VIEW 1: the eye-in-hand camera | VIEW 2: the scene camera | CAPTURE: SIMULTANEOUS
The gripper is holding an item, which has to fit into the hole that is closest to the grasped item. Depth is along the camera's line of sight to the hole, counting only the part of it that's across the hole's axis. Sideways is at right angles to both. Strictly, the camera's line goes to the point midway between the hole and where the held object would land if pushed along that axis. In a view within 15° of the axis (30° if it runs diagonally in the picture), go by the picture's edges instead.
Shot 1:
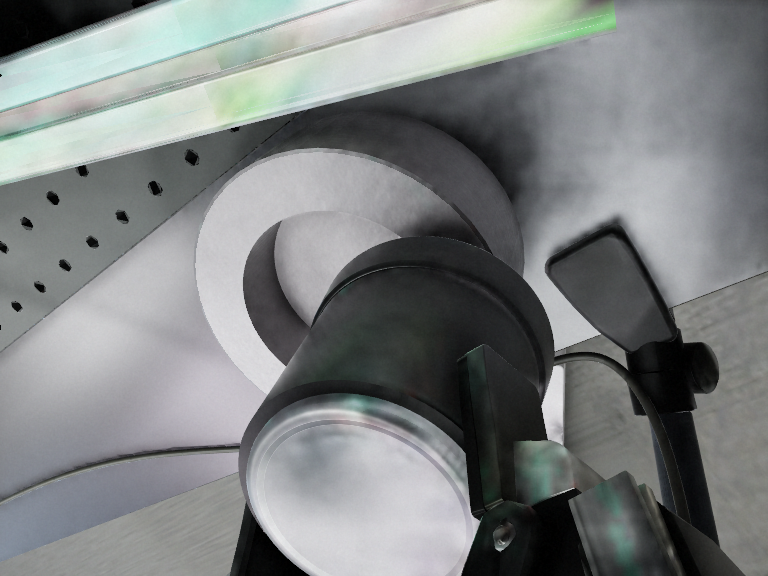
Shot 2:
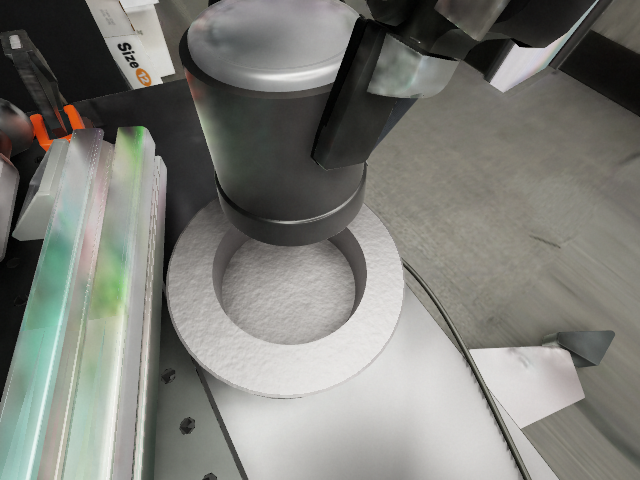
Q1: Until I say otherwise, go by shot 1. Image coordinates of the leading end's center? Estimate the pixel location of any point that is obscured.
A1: (432, 347)
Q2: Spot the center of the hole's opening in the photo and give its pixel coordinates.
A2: (341, 311)
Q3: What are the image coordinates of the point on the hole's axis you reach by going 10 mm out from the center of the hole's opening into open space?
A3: (331, 326)
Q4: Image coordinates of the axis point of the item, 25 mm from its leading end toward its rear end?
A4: (414, 391)
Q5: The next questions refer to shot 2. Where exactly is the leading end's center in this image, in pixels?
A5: (292, 184)
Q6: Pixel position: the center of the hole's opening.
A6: (292, 264)
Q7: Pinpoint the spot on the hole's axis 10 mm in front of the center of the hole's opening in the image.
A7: (292, 256)
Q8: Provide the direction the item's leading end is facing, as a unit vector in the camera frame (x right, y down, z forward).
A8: [-0.02, 0.51, 0.86]
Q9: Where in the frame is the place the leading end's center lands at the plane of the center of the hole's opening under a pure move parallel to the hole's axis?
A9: (291, 205)
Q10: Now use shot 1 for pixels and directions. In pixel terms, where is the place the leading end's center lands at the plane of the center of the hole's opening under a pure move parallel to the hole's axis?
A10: (443, 316)
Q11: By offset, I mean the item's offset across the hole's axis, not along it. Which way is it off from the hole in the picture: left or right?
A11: Right
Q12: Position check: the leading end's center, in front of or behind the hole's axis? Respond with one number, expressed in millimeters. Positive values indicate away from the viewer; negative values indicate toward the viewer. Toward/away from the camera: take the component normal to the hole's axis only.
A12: -18.7
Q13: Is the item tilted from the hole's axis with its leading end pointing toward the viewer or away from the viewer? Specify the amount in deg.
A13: away, 6 degrees
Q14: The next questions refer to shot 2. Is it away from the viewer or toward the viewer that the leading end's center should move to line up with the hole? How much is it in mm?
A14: toward, 37.4 mm
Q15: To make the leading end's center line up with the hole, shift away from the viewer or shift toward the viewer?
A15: toward
